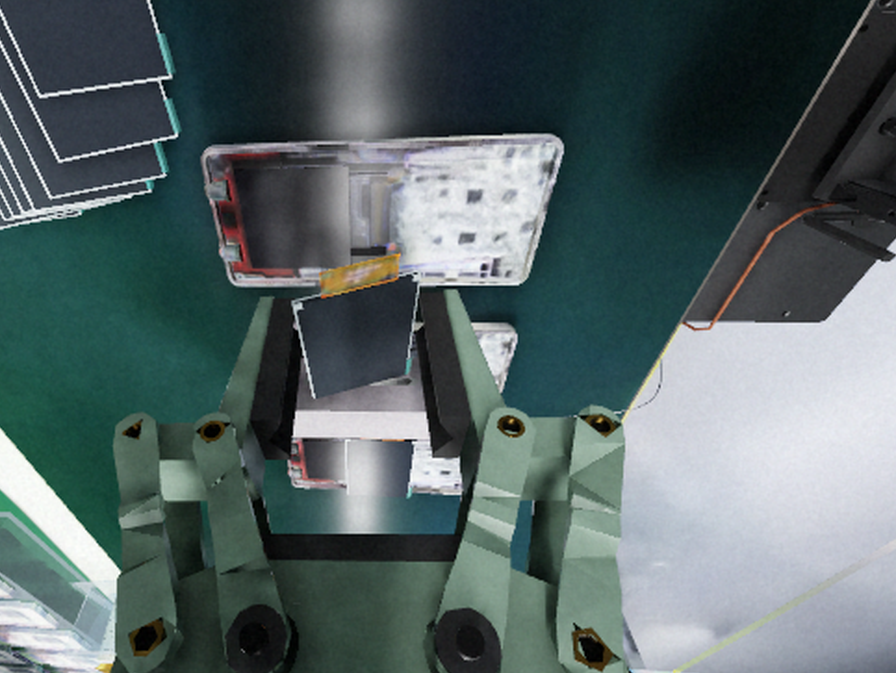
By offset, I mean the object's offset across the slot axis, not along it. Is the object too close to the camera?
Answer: Yes.
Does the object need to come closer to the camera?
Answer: No.
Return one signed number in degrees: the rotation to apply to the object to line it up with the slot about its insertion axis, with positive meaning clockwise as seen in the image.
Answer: 18
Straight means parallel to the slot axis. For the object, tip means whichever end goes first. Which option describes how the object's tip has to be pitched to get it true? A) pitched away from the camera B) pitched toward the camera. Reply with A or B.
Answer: A
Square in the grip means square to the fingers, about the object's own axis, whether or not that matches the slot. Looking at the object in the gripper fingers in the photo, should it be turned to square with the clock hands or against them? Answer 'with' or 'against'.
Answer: with
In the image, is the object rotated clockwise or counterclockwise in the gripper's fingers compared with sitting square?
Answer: counterclockwise
